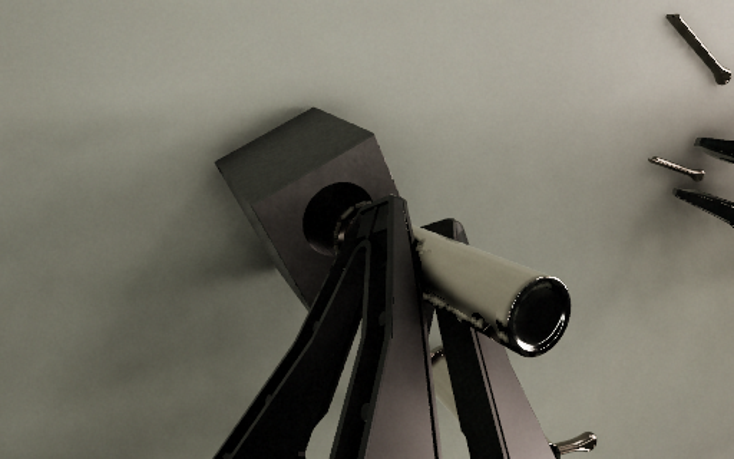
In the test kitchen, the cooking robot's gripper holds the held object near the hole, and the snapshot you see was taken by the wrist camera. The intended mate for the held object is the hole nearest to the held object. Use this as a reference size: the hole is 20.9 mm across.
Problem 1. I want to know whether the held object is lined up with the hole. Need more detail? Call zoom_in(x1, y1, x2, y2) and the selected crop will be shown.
zoom_in(240, 120, 560, 440)
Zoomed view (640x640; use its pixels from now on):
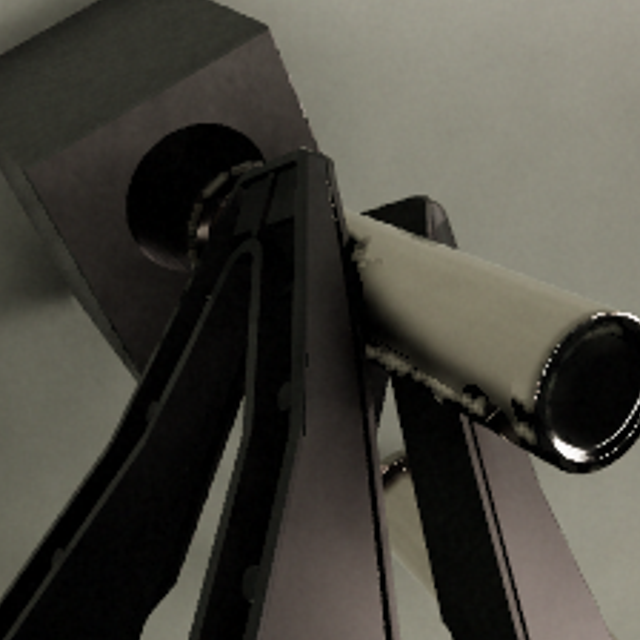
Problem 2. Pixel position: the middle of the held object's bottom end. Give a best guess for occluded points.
(246, 229)
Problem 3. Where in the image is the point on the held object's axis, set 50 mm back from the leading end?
(493, 344)
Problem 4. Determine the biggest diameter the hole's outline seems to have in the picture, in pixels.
155 px
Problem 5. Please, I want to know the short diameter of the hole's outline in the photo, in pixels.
135 px
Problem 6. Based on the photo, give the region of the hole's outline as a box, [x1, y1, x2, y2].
[126, 123, 269, 271]
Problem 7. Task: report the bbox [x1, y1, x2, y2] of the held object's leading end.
[184, 161, 305, 296]
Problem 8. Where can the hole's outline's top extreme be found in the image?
(198, 123)
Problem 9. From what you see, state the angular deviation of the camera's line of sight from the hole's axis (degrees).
29°
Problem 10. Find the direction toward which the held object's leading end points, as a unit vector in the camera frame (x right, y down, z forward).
[-0.46, -0.20, 0.86]
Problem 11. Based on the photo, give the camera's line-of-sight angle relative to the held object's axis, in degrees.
30°
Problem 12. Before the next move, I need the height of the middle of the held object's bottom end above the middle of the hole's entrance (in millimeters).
8 mm
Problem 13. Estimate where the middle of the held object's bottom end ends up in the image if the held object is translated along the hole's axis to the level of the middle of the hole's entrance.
(221, 209)
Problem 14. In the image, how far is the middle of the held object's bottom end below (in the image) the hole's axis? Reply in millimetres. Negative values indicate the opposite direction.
2
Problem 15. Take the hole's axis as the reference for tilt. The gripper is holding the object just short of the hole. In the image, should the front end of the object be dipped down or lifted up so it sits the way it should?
up
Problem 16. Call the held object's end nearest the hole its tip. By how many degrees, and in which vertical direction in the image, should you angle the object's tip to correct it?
7° up
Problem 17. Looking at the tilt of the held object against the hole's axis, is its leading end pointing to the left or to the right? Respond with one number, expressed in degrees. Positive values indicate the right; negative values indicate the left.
-3
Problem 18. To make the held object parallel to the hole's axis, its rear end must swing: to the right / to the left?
Left
